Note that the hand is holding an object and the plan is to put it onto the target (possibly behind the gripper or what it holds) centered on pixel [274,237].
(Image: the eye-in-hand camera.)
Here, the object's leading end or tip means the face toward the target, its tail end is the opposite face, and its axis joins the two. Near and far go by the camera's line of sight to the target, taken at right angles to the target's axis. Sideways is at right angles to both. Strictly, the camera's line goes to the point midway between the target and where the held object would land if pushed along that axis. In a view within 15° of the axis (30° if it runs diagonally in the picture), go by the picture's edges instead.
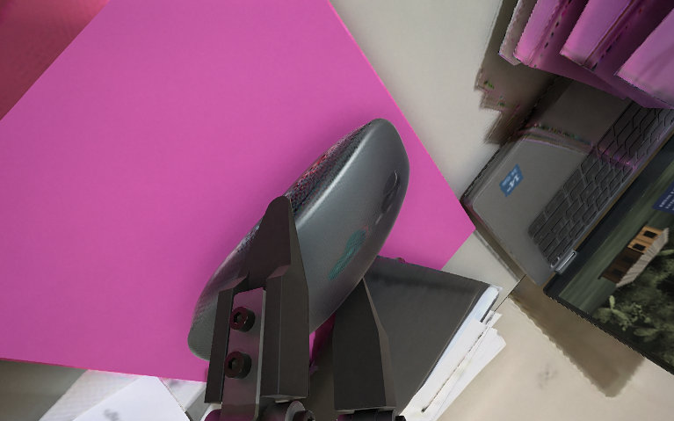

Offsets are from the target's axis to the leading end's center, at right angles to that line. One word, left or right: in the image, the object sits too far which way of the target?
right

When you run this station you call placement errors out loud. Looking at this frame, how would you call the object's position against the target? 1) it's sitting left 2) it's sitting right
2

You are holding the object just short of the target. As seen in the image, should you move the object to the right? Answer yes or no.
No

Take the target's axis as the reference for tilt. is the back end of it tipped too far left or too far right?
right

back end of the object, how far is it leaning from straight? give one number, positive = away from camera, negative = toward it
+5.3°

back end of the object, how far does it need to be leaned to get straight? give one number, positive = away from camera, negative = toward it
-5.3°
